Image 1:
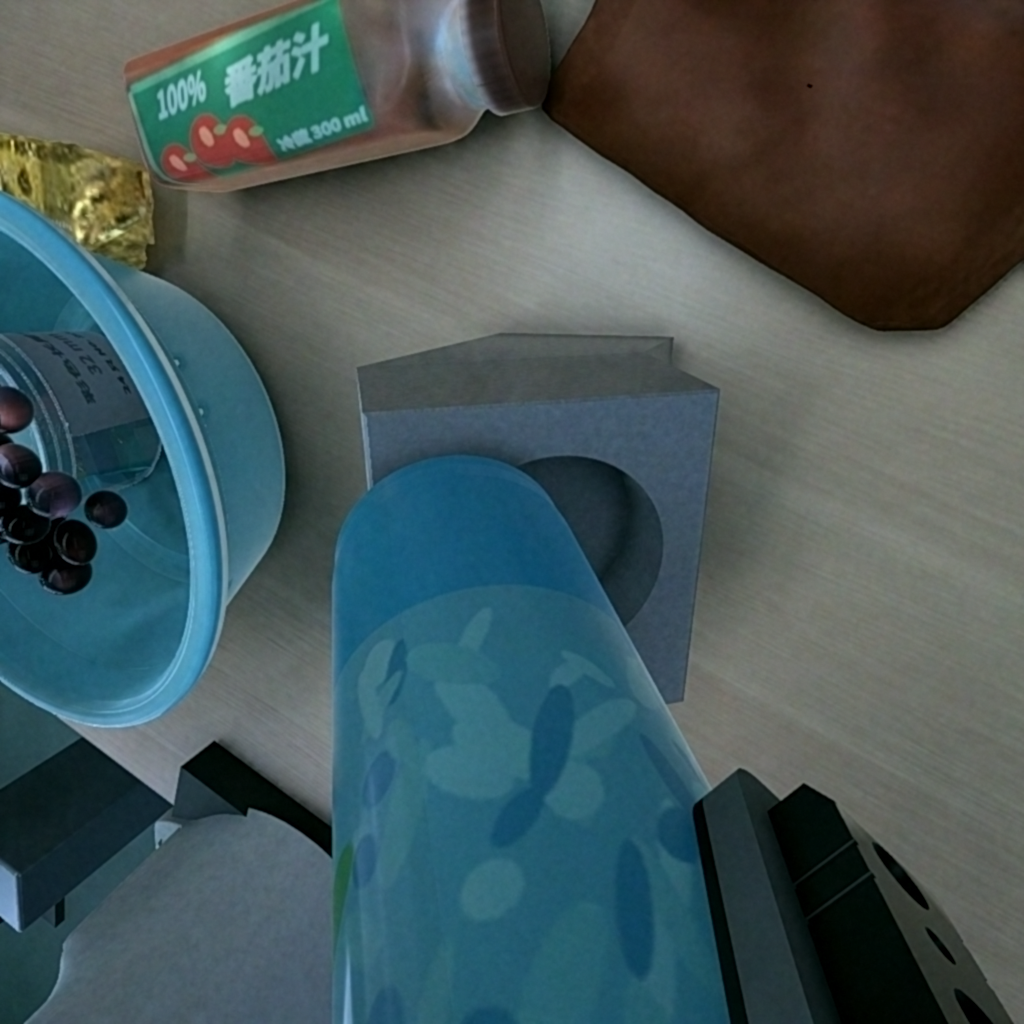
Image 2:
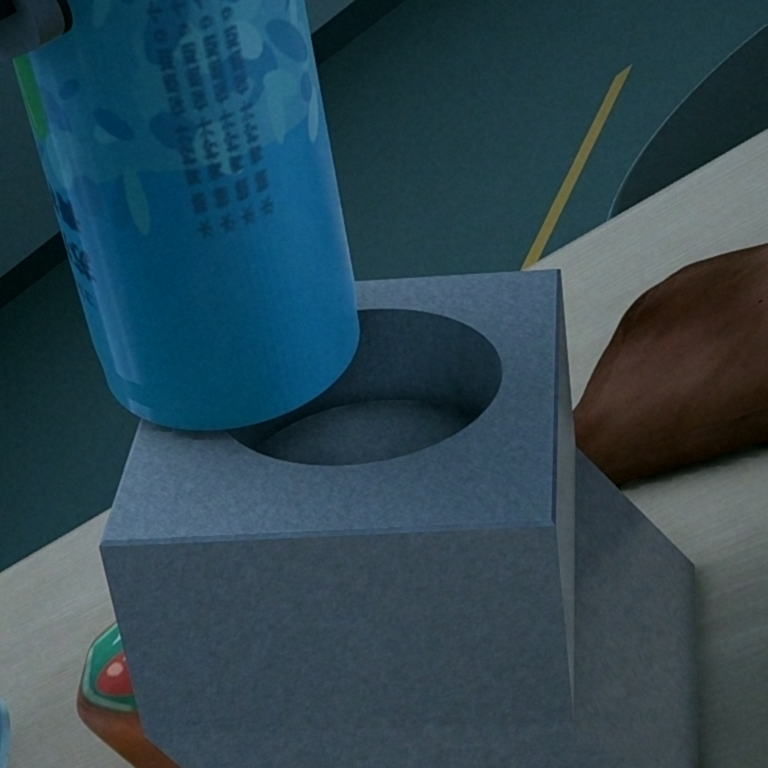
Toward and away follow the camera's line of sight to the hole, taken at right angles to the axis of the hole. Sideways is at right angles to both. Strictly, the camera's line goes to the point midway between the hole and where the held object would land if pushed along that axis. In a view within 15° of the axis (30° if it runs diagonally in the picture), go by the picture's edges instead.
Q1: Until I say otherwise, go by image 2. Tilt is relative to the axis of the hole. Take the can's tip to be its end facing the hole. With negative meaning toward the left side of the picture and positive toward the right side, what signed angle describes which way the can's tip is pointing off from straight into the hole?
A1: +2°

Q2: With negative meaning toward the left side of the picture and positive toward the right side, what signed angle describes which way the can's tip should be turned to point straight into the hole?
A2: -2°

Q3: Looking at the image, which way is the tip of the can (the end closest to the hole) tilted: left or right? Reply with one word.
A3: right

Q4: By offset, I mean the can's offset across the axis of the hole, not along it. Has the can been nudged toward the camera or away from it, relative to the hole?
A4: Away from it

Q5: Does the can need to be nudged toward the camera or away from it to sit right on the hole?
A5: Toward it

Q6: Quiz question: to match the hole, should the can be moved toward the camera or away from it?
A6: Toward it

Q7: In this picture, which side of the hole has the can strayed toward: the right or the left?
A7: It has strayed toward the left.

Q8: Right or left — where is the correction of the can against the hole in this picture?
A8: Right

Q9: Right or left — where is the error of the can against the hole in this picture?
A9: Left

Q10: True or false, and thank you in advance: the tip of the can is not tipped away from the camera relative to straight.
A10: False

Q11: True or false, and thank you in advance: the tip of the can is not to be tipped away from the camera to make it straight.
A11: True

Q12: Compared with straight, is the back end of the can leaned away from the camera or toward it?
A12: Toward the camera
